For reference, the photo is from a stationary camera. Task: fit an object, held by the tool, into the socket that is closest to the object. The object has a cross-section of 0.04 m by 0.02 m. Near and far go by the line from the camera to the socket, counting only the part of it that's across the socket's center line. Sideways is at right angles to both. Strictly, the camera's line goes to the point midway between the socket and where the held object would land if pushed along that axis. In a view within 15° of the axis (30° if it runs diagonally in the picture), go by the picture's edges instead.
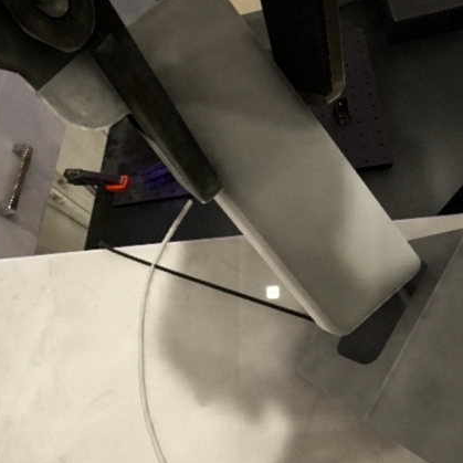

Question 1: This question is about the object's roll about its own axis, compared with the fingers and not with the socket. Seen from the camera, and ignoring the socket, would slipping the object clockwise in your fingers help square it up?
Yes
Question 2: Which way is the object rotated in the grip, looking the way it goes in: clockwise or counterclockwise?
counterclockwise
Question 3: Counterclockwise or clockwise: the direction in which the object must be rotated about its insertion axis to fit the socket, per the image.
counterclockwise
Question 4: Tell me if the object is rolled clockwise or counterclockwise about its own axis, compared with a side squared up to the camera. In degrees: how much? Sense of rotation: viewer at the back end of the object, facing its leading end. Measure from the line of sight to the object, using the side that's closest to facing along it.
counterclockwise, 22°
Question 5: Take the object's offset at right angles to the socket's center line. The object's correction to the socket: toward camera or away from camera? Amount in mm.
Away from camera, 1.7 mm.
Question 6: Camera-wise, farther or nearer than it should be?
Nearer
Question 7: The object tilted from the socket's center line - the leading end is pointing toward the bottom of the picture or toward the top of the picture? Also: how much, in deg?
down, 13°
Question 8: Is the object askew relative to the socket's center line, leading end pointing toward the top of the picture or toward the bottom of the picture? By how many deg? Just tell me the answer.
down, 13°
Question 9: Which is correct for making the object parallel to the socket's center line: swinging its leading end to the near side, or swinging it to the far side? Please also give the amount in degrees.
far side, 8°
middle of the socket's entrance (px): (378, 309)
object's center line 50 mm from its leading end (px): (287, 192)
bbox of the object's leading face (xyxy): [325, 268, 427, 341]
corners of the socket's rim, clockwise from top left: (383, 265), (433, 258), (372, 368), (332, 352)
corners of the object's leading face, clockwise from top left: (325, 330), (393, 269), (427, 268), (346, 341)
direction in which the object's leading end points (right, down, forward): [0.64, 0.76, 0.11]
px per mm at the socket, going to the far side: 1.6
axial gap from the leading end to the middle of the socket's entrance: 5.2 mm
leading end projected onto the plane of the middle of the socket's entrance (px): (382, 309)
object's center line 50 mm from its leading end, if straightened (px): (263, 217)
